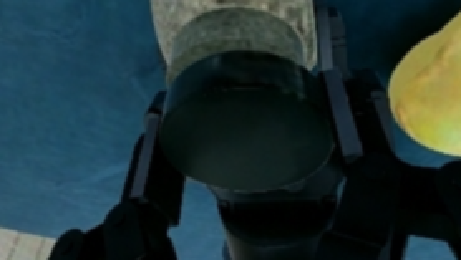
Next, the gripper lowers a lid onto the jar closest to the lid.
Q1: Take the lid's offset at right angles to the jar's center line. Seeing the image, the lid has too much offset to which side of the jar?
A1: The right
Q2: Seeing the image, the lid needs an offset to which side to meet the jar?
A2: The left
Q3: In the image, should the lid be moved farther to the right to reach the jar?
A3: No
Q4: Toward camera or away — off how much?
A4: 2.9 mm away from the camera.
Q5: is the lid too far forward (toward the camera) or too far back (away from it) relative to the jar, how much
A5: too far back, 2.9 mm
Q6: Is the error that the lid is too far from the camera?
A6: Yes
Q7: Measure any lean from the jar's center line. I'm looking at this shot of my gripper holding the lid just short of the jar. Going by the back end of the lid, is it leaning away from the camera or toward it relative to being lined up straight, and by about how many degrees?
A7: Toward the camera, 5°
